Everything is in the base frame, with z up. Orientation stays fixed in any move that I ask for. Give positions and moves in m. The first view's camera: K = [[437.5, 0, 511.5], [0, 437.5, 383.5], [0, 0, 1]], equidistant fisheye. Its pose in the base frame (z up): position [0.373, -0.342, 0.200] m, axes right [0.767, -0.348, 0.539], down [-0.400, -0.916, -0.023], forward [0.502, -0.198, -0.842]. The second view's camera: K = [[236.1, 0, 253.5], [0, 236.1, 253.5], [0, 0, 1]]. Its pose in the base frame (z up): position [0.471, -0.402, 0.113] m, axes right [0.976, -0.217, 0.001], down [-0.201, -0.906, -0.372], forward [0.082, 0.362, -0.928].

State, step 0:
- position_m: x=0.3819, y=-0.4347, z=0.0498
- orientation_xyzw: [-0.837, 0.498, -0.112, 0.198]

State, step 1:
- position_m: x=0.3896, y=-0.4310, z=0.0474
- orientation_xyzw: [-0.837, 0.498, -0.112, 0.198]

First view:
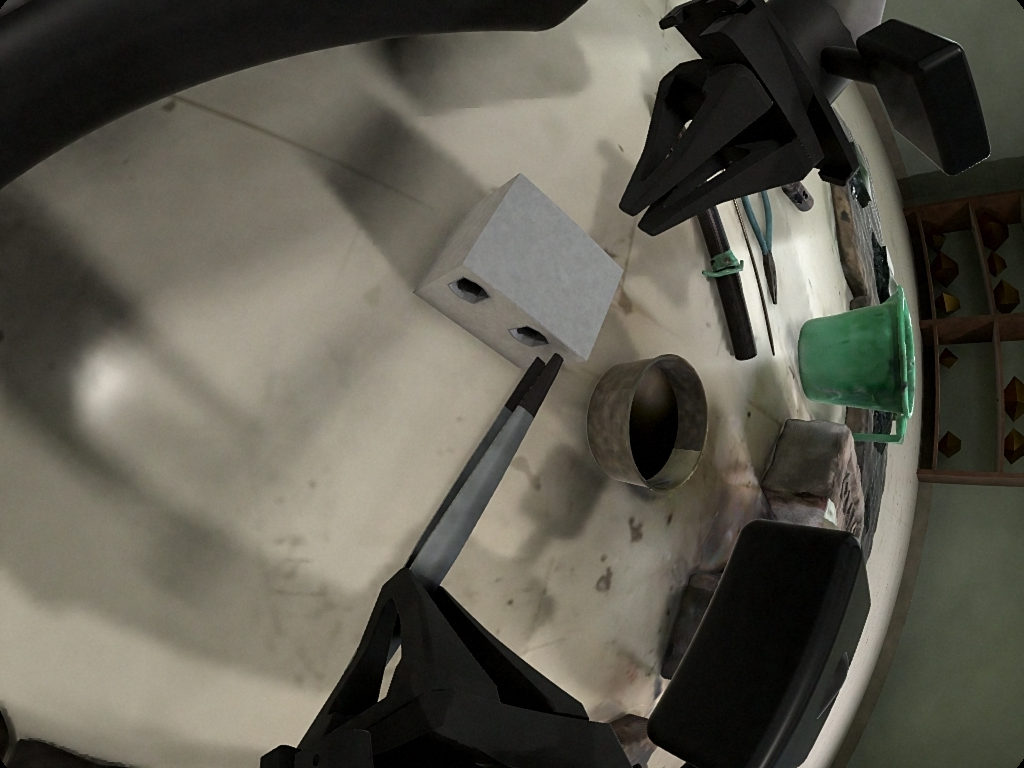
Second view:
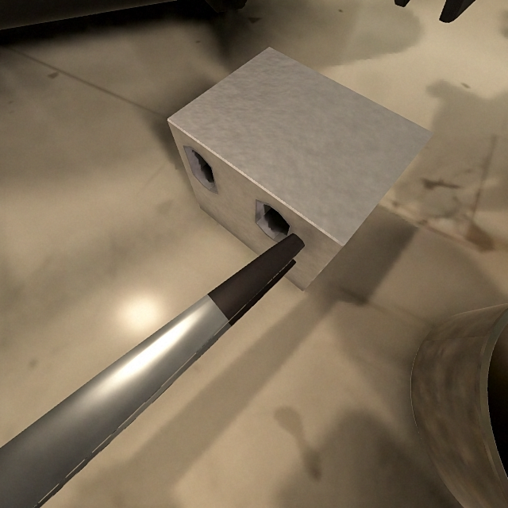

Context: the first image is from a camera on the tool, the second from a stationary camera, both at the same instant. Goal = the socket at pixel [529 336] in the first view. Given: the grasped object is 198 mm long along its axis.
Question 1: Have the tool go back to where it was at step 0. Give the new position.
x=0.3819, y=-0.4347, z=0.0498
